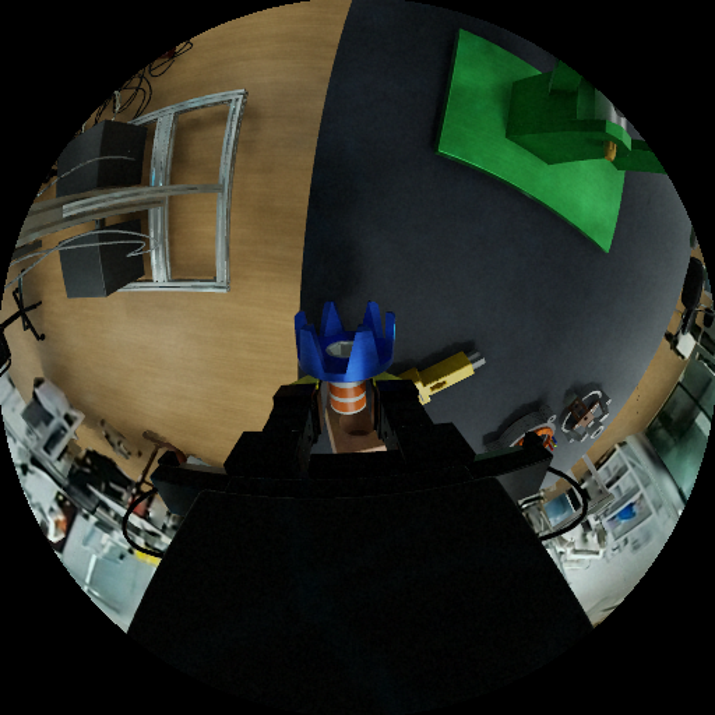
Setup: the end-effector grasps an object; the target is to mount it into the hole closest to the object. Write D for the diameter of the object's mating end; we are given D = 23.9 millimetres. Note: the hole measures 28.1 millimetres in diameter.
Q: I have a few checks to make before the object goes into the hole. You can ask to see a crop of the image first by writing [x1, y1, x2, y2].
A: [220, 270, 440, 490]
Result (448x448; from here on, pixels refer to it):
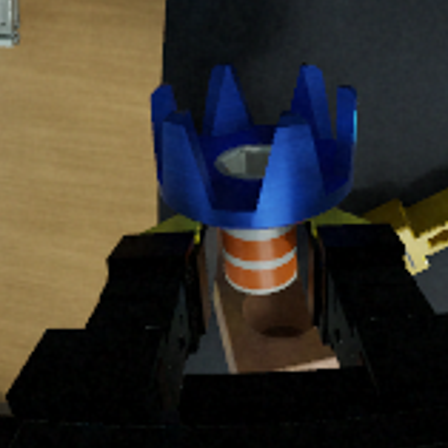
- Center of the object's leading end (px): [261, 271]
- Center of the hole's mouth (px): [282, 307]
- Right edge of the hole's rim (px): [321, 305]
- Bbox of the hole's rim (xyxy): [242, 279, 321, 338]
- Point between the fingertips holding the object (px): [258, 215]
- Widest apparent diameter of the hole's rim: 79 px
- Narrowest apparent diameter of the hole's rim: 58 px
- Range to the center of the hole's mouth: 18.2 cm
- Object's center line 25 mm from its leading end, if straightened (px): [258, 212]
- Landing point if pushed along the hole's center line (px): [263, 305]
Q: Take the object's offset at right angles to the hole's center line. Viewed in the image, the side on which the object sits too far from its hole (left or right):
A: Left
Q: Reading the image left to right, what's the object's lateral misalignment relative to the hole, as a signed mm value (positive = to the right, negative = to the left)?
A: -6.8 mm
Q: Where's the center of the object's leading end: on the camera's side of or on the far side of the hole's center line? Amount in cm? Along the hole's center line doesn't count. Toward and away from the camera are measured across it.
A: 0.15 cm to the far side
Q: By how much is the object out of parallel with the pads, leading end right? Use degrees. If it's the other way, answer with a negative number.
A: 0
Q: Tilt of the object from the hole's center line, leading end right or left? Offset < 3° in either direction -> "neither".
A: neither
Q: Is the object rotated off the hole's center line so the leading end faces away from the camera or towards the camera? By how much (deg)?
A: 6° towards
